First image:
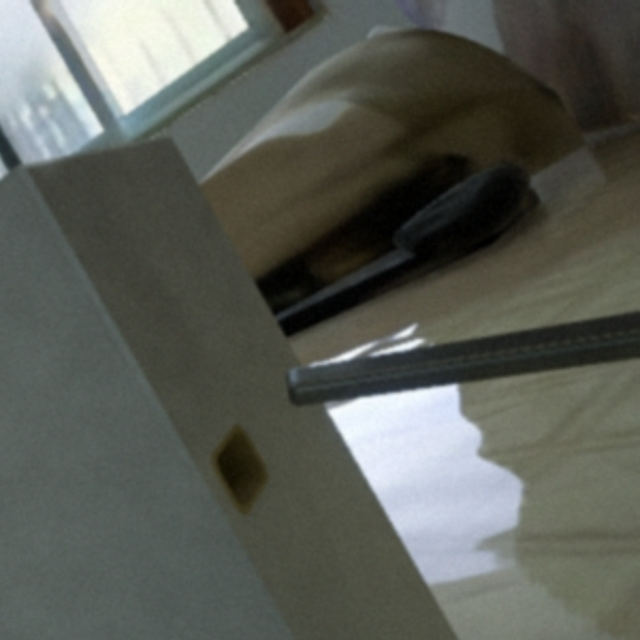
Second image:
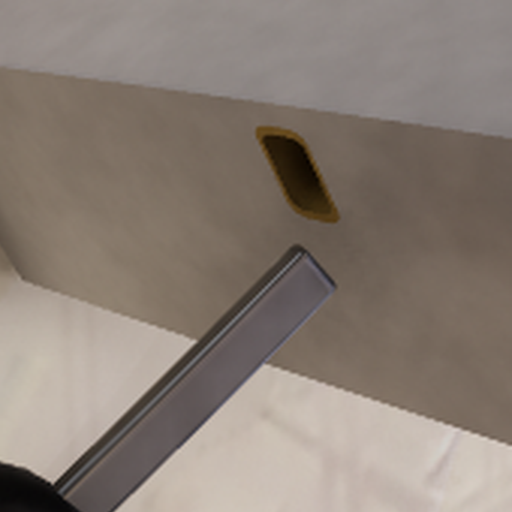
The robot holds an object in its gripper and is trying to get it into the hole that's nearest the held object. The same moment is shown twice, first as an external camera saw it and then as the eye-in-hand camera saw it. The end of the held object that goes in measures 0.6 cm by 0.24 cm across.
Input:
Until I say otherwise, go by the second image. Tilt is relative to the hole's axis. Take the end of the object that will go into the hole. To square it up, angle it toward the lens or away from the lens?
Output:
Away from the lens

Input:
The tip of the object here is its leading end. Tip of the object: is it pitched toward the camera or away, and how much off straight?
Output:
Toward, 21.9°

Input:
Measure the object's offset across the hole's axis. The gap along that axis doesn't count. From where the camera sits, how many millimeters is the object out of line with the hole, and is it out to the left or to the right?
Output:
7 mm, to the right

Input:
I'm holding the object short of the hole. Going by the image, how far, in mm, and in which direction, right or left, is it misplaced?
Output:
7 mm, right
